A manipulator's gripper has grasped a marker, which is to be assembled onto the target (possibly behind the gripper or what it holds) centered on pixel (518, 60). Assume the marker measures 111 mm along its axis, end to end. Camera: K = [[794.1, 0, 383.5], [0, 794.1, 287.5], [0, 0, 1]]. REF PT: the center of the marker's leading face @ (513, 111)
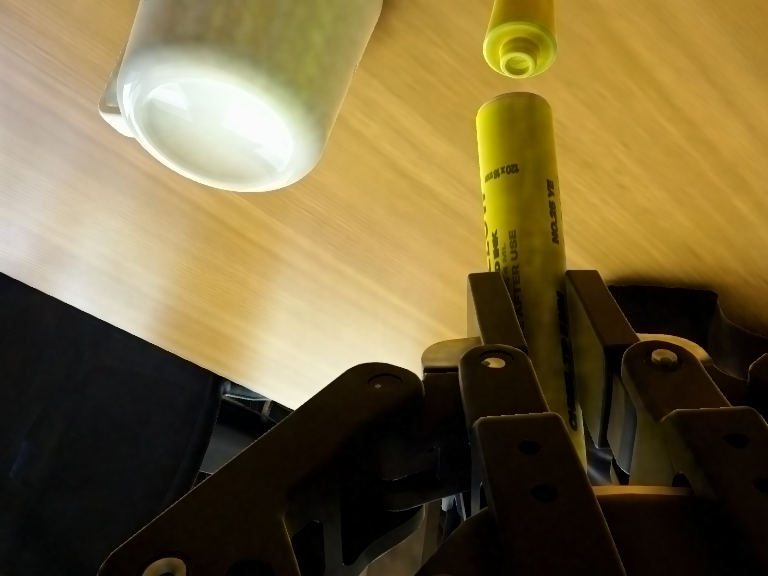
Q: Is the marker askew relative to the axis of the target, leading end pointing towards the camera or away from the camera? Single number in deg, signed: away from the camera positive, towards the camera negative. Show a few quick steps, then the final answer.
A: If it were straight, the marker would be seen about 46° from end-on
It's seen about 58° from end-on
Its rear end leans 58 - 46 = 12° away from the camera, so its leading end points towards the camera
Final answer: -12
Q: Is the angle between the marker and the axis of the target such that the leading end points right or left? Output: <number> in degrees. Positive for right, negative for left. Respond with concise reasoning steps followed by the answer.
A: Leading end at (513, 111)
50 mm back along its center line: (530, 306)
If it were straight, that would be at (495, 286)
The difference has a component of 37.0 px right
At about 4.69 px/mm, that's 37.0 / 4.69 = 7.9 mm
Its rear end leans asin(7.9 / 50) = 9° that way, so its leading end points left
Final answer: -9
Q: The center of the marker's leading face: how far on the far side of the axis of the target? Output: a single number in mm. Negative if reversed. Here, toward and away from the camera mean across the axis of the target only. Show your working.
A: Leading end at (513, 111), target at (518, 60)
Gap along the axis ≈ 15.3 mm
Pushed straight on, it lands at (518, 66)
Its miss has a component of 5.9 px away from the camera
Scale that way ≈ 3.03 px/mm
Offset = 5.9 / 3.03 = 1.9 mm
Final answer: +1.9
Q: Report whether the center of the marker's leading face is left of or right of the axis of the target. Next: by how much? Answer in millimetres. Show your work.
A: Leading end at (513, 111), target at (518, 60)
Gap along the axis ≈ 15.3 mm
Pushed straight on, it lands at (518, 66)
Its miss has a component of 0.2 px left
Scale that way ≈ 4.02 px/mm
Offset = 0.2 / 4.02 = 0.0 mm
Final answer: 0.0 mm
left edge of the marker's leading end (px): (475, 114)
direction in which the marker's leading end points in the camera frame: [-0.02, -0.94, 0.35]
